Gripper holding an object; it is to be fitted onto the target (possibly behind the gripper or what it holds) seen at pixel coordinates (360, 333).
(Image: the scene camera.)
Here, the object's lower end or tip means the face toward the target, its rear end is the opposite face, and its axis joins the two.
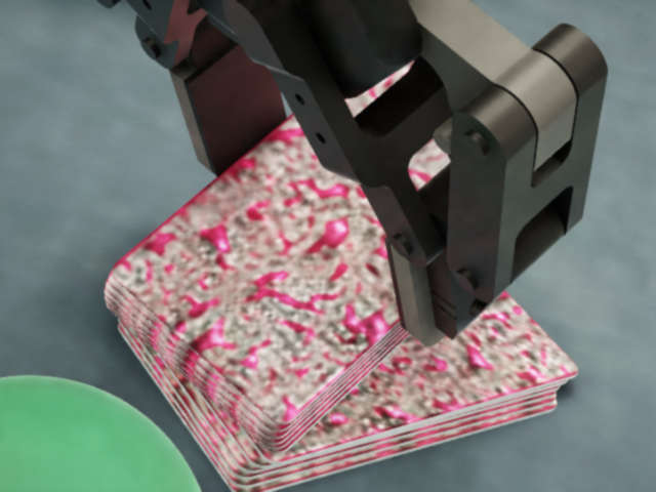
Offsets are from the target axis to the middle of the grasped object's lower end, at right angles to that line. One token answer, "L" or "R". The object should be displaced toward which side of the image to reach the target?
R
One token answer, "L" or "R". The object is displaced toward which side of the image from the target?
L
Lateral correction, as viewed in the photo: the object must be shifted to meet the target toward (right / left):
Right
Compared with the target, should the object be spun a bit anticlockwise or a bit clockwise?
clockwise
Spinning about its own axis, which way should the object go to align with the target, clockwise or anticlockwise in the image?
It should go clockwise.
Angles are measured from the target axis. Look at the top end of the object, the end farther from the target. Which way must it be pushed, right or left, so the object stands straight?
Right
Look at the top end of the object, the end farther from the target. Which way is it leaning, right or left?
Left
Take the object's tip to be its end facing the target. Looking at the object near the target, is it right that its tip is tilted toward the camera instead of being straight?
No
